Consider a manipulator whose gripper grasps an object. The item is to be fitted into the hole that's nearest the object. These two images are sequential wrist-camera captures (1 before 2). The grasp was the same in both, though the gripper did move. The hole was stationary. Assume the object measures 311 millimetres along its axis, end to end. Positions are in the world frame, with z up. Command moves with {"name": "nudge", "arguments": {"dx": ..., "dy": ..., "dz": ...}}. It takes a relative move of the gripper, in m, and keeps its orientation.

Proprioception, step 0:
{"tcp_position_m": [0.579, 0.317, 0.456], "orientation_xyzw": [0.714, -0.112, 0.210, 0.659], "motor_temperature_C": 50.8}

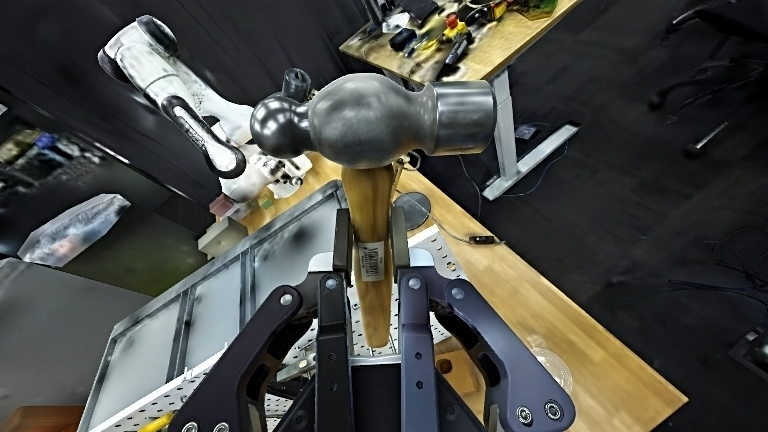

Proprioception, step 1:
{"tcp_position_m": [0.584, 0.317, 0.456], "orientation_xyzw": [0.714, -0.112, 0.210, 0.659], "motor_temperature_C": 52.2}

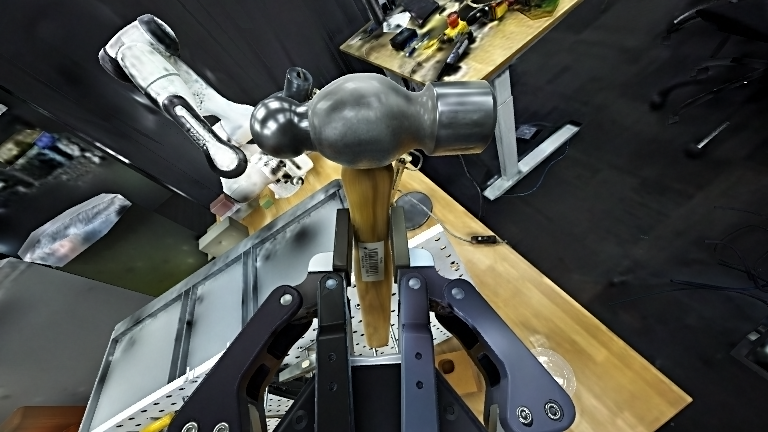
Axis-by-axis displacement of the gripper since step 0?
[0.005, 0.000, 0.000]
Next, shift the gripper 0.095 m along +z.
{"name": "nudge", "arguments": {"dx": 0.000, "dy": 0.000, "dz": 0.095}}
